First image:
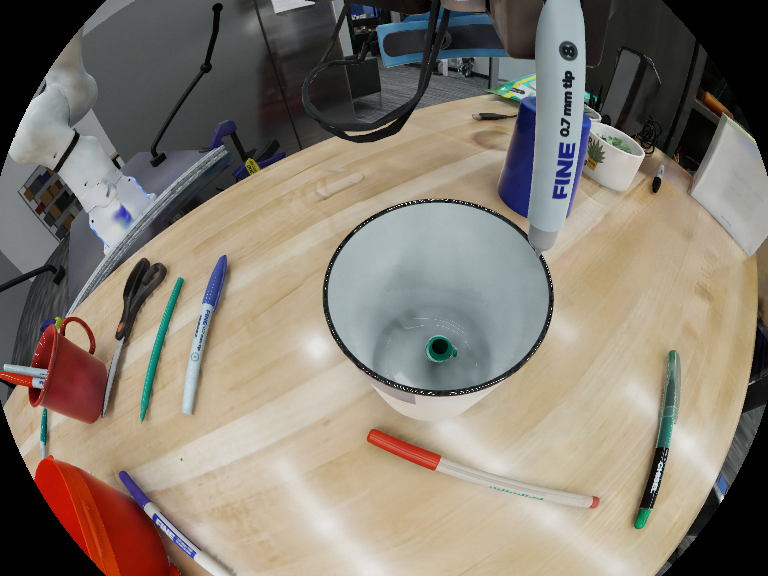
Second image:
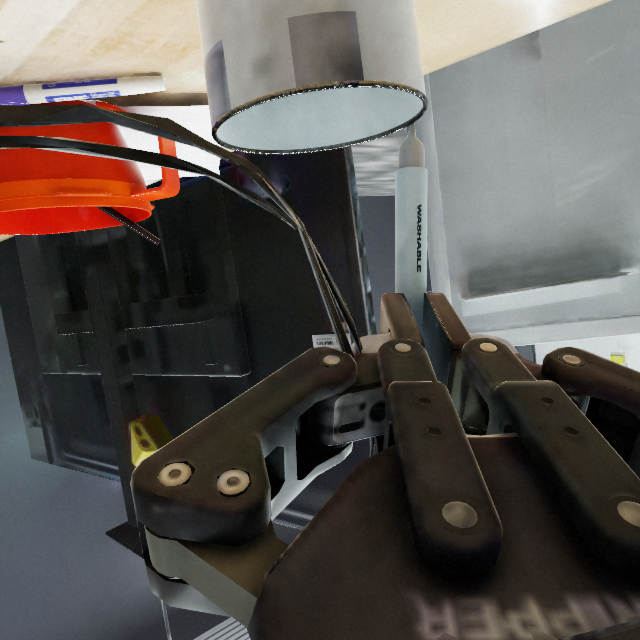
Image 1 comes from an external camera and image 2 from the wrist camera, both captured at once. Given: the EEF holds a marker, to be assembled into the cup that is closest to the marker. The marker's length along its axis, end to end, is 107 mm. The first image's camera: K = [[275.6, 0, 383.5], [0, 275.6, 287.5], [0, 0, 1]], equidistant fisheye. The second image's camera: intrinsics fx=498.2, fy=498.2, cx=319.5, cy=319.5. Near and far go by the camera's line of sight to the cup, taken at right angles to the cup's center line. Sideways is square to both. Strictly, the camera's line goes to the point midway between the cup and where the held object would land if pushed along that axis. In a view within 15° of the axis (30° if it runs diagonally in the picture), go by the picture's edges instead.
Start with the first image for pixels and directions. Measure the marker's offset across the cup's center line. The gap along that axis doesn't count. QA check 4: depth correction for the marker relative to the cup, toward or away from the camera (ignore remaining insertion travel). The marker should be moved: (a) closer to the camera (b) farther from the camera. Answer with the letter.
a

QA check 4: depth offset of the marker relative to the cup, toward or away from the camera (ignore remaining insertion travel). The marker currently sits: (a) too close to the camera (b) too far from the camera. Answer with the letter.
b

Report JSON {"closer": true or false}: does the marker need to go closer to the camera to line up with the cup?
{"closer": true}

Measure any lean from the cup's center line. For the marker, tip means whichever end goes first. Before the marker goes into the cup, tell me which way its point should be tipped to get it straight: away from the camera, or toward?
Away

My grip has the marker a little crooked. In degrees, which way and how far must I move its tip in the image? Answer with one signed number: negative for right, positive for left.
8°

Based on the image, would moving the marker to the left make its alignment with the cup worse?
No

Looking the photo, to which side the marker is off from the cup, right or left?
Right

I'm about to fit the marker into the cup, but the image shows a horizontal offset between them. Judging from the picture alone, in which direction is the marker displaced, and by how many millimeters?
Right, 27.3 mm.
